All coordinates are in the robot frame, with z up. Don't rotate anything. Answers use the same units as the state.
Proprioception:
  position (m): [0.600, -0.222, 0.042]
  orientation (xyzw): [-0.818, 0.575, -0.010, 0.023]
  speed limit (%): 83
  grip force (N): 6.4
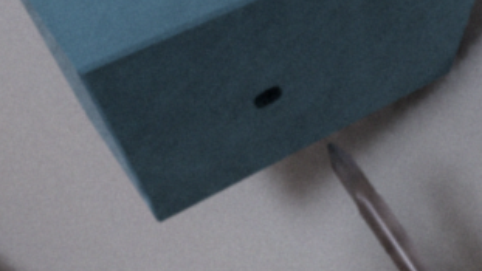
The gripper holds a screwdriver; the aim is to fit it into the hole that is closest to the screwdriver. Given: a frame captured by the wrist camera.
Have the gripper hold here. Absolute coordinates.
[0.600, -0.222, 0.042]
